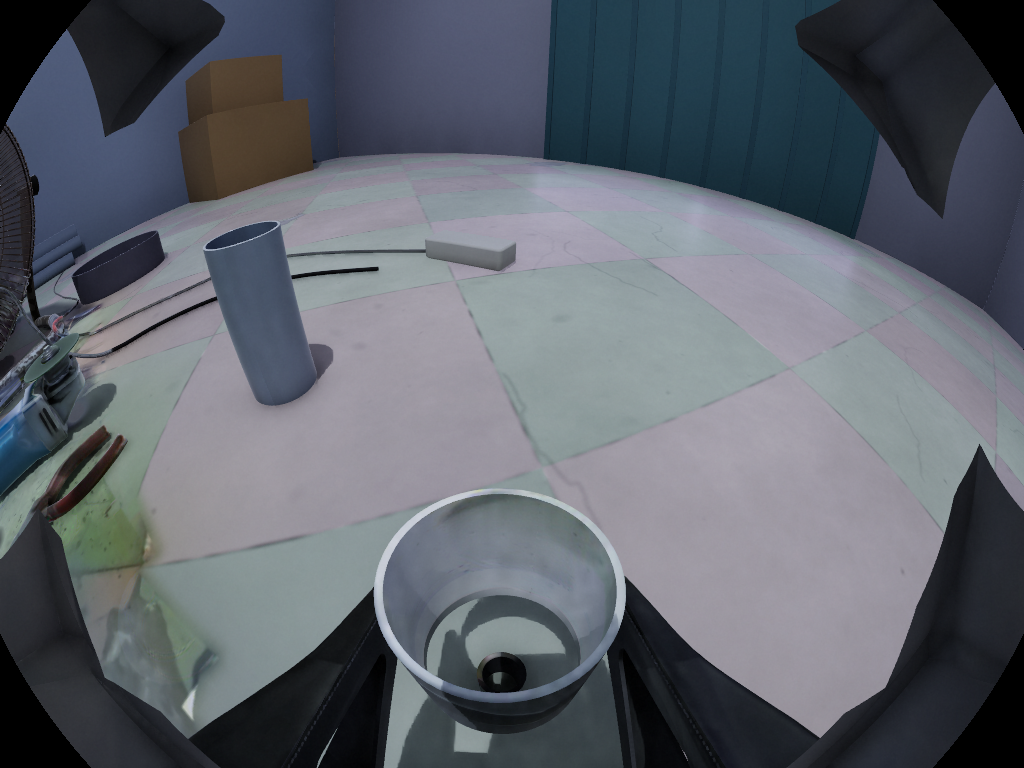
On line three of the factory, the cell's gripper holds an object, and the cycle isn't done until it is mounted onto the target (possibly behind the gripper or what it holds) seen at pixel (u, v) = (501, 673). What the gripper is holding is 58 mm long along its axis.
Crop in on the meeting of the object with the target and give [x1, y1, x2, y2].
[370, 518, 620, 768]
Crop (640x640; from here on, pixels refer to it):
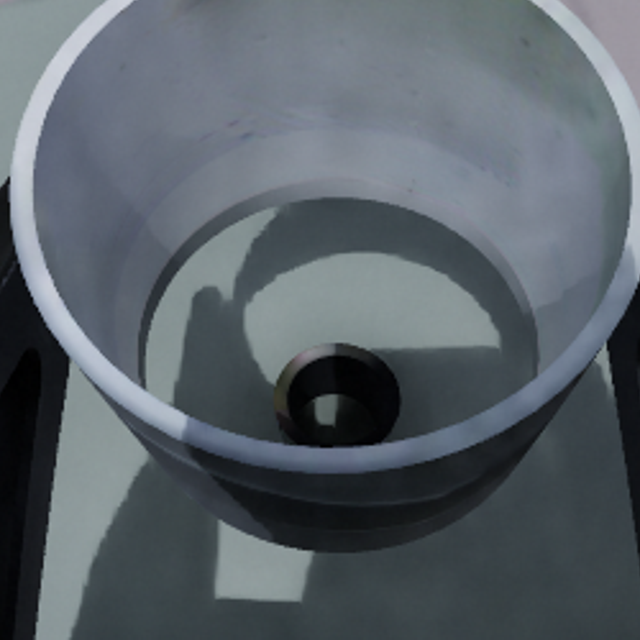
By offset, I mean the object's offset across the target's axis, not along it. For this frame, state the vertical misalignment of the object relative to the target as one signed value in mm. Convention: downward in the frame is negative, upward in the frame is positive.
+2.9 mm
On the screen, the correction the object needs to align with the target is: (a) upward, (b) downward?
(b) downward
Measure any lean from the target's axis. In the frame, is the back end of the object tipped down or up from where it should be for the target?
up
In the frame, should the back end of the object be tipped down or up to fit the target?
down
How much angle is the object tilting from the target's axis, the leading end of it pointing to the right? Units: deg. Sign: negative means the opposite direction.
1
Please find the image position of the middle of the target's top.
(336, 399)
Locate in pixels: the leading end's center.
(338, 359)
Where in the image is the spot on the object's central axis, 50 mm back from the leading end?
(332, 200)
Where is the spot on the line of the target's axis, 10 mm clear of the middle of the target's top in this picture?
(337, 387)
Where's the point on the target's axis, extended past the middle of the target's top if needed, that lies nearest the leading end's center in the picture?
(338, 379)
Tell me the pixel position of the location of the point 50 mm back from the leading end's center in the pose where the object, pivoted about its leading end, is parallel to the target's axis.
(345, 247)
